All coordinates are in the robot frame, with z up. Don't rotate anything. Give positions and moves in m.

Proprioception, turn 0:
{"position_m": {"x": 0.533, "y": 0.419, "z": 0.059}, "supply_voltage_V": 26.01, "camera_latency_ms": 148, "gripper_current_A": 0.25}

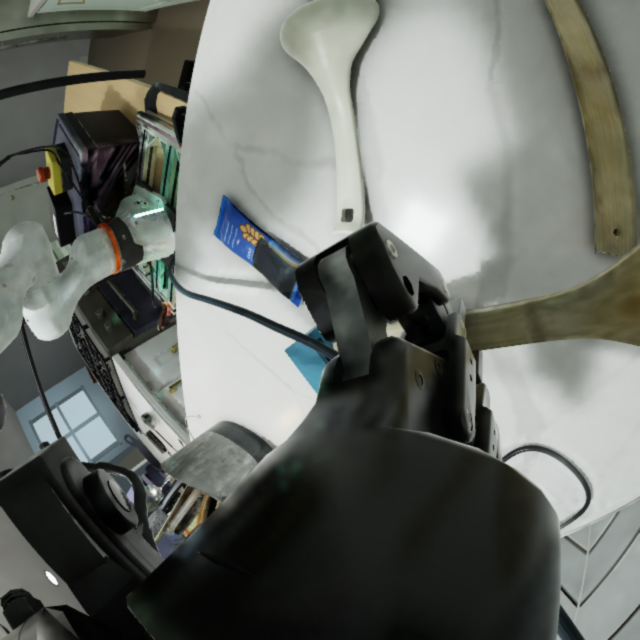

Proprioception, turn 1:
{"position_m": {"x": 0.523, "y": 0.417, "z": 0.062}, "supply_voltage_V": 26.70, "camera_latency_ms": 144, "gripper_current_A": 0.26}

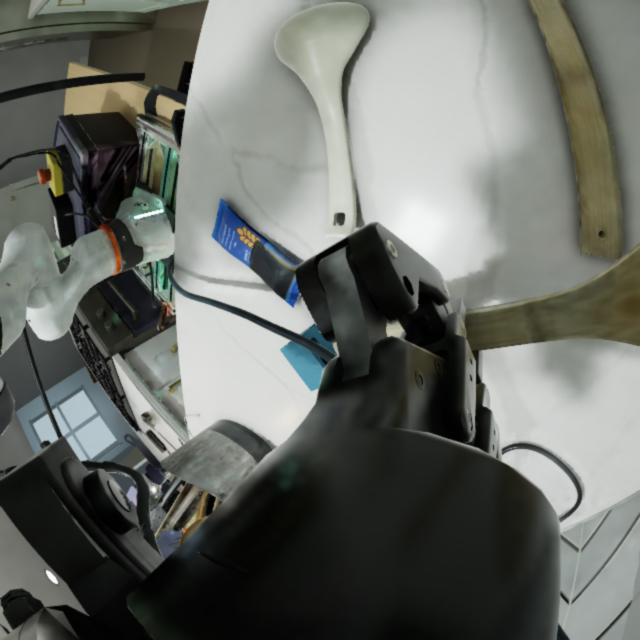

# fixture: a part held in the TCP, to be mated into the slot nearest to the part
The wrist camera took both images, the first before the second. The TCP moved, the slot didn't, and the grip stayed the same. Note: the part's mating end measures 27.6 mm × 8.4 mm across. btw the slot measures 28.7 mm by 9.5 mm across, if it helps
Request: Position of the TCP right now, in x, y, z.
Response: {"x": 0.523, "y": 0.417, "z": 0.062}
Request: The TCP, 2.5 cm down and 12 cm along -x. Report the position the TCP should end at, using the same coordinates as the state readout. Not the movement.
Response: {"x": 0.403, "y": 0.417, "z": 0.037}
